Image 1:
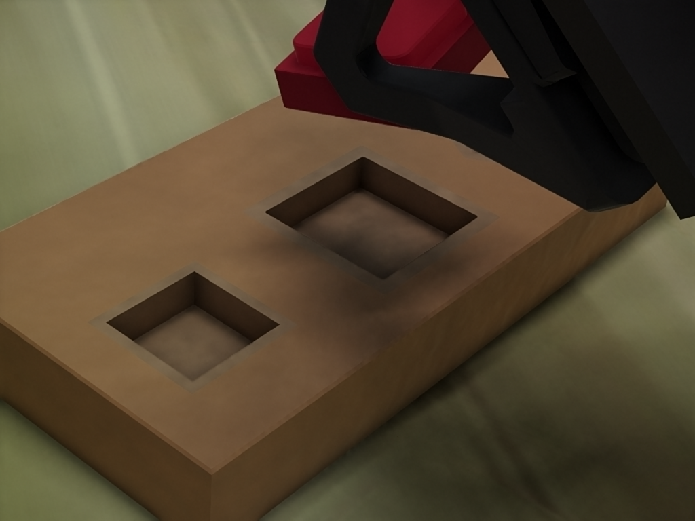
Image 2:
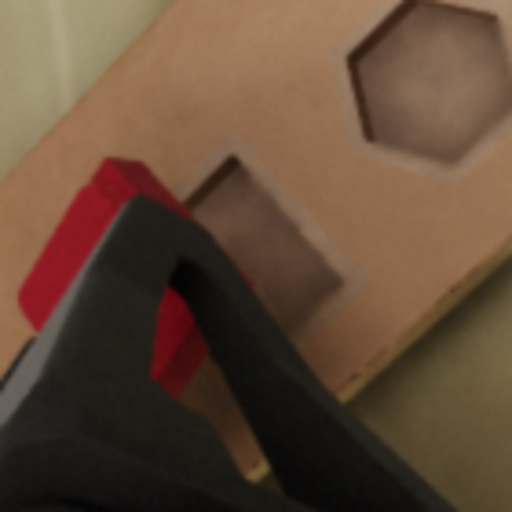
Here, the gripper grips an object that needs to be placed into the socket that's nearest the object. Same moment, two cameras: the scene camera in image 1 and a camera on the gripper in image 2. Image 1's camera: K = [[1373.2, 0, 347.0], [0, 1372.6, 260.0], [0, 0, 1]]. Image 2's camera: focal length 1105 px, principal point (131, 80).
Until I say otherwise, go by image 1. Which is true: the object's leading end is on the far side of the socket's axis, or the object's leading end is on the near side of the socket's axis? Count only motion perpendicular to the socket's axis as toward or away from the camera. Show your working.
Image 1: leading end at (391, 78), socket at (372, 214)
Image 2: leading end at (149, 293), socket at (226, 272)
Let g be the gap along the axis, d the offset away from image 1's camera, and s the offset to the right in image 1
s ≈ 0.8 mm
In image 1 it looks 27.5 mm out along the axis: 0.83 g + 0.56 d = 27.5
In image 2 it looks 3.0 mm across the axis (down is positive): -0.97 d + 0.25 s = 3.0
Solving: g = 35.1 mm, d = -2.9 mm
So: Near side
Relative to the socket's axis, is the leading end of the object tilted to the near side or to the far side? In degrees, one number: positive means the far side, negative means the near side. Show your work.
Leading end at (391, 78)
10 mm back along its center line: (381, 35)
If it were straight, that would be at (396, 33)
The difference has a component of 1.1 px to the near side
At about 2.33 px/mm, that's 1.1 / 2.33 = 0.5 mm
Its back end leans asin(0.5 / 10) = 3° that way, so its leading end points to the far side
So: +3
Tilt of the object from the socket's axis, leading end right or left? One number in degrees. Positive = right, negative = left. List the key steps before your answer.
Leading end at (391, 78)
10 mm back along its center line: (381, 35)
If it were straight, that would be at (396, 33)
The difference has a component of 14.1 px left
At about 5.09 px/mm, that's 14.1 / 5.09 = 2.8 mm
Its back end leans asin(2.8 / 10) = 16° that way, so its leading end points right
So: +16
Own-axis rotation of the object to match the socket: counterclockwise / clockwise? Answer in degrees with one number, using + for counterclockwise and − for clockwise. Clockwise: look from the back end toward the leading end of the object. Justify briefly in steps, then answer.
Across its leading end, its midline runs from (326, 68) to (459, 88)
Matched to the socket, that would run from (332, 63) to (453, 94)
So it's rolled about 8° counterclockwise
So: -8
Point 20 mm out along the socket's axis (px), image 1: (380, 135)
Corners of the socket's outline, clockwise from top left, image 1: (264, 212), (363, 156), (478, 216), (382, 280)
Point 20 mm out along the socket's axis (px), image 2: (185, 273)
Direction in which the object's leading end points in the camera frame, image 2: [0.68, 0.13, 0.72]
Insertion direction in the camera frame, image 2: [0.45, 0.14, 0.88]
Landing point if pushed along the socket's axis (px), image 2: (227, 288)
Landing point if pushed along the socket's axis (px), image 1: (375, 222)
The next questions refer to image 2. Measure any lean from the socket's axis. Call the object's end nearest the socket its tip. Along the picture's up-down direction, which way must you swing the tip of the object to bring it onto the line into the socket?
Upward
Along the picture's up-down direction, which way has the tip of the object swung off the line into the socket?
Downward
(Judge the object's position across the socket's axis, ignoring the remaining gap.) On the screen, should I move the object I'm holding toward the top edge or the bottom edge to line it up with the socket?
top
